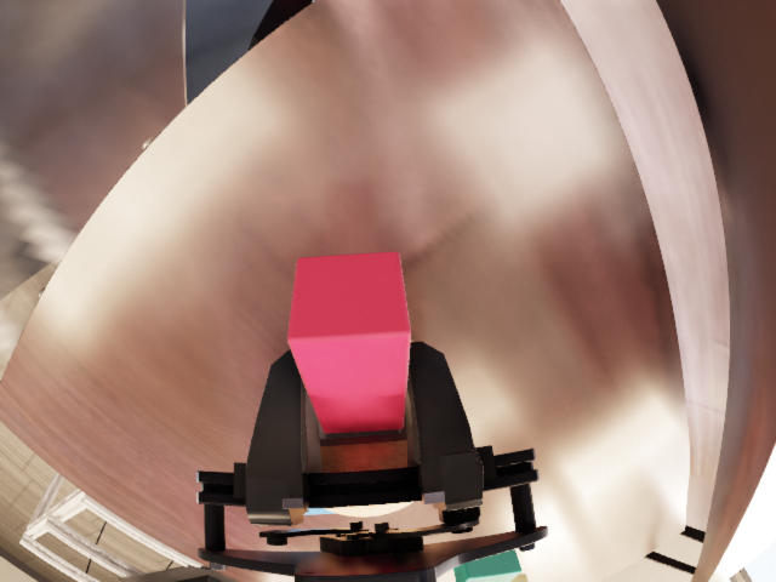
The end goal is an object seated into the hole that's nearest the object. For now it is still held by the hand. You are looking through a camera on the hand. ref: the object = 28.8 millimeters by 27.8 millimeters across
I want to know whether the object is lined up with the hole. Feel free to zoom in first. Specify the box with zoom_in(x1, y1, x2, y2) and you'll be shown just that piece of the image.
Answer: zoom_in(200, 230, 450, 480)
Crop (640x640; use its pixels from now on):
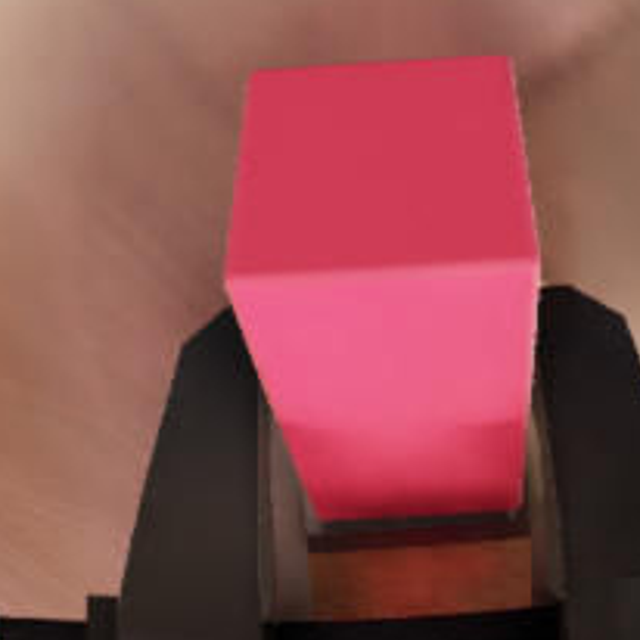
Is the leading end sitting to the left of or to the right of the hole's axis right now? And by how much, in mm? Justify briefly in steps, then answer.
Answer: Leading end at (414, 431), hole at (402, 440)
Gap along the axis ≈ 2.9 mm
Pushed straight in, it lands at (416, 441)
Its miss has a component of 13.2 px to the right
Scale that way ≈ 6.73 px/mm
Offset = 13.2 / 6.73 = 2.0 mm
Final answer: Right, 2.0 mm
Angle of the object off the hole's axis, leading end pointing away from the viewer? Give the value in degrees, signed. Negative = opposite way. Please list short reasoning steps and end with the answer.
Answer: If it were straight, the object would be seen about 31° from end-on
It's seen about 26° from end-on
Its rear end leans 31 - 26 = 5° toward the viewer, so its leading end points away from the viewer
Final answer: 5
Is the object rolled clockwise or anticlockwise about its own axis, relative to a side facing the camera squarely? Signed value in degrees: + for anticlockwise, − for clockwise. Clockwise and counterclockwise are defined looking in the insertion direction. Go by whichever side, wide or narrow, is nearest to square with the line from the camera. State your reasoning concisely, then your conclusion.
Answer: Across its leading end, its midline runs from (317, 436) to (512, 424)
Square to the camera, that would run from (317, 444) to (511, 417)
So it's rolled about 5° clockwise
Final answer: -5
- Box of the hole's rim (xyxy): [301, 352, 515, 535]
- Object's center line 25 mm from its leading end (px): (402, 344)
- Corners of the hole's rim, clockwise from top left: (304, 368), (494, 352), (515, 519), (301, 535)
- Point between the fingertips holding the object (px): (400, 315)
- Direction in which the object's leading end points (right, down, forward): [0.00, 0.67, 0.75]
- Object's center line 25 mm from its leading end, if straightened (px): (397, 330)
